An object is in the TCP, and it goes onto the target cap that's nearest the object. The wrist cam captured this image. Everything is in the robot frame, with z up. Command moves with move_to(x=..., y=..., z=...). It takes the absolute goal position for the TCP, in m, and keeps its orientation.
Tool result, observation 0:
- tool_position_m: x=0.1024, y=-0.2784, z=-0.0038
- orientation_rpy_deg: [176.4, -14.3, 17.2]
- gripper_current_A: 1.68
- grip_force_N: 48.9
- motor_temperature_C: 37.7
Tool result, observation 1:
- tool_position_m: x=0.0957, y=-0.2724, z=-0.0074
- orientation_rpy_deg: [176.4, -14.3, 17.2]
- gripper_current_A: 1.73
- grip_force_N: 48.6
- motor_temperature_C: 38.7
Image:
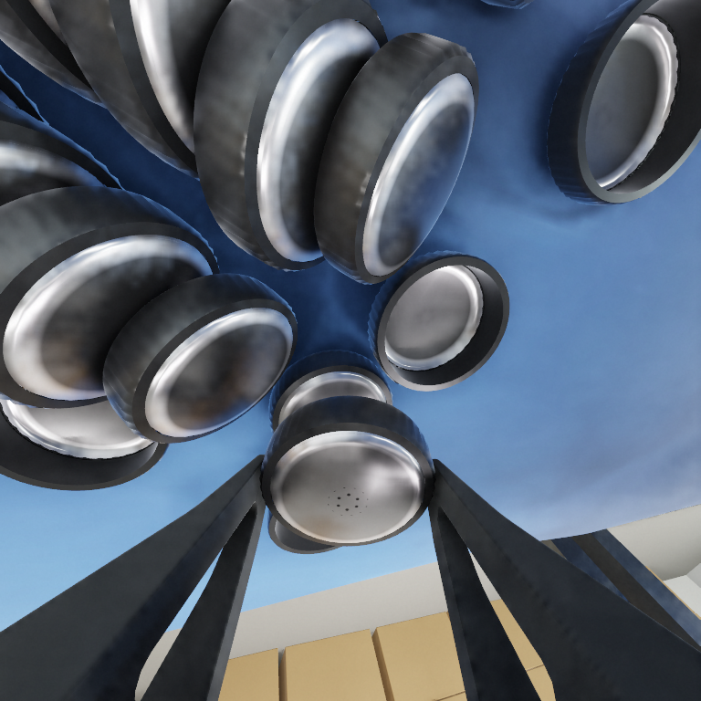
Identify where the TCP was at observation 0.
x=0.1024, y=-0.2784, z=-0.0038
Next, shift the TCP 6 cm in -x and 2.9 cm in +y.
move_to(x=0.0357, y=-0.2434, z=-0.0074)
